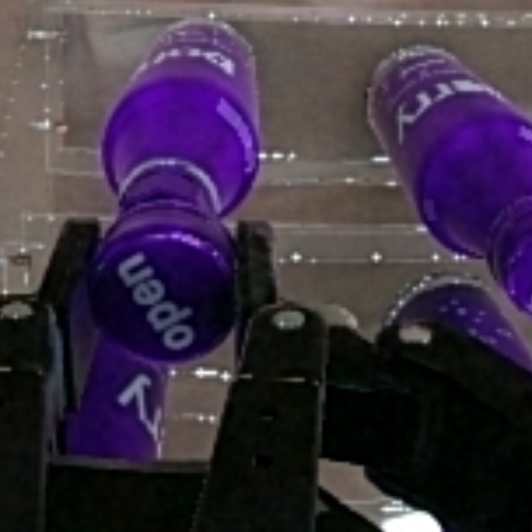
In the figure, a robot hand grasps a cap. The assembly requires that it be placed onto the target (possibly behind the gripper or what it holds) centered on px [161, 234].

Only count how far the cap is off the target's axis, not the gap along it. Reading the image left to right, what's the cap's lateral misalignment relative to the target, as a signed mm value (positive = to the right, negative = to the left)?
+3 mm
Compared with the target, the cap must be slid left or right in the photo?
Left
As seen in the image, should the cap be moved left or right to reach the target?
Left
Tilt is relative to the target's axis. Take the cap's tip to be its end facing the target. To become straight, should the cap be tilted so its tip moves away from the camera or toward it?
It should be tilted so its tip moves toward the camera.
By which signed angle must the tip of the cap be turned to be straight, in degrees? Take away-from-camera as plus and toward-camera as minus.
-7°
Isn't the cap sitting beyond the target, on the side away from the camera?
No
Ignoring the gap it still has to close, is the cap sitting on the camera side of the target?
Yes
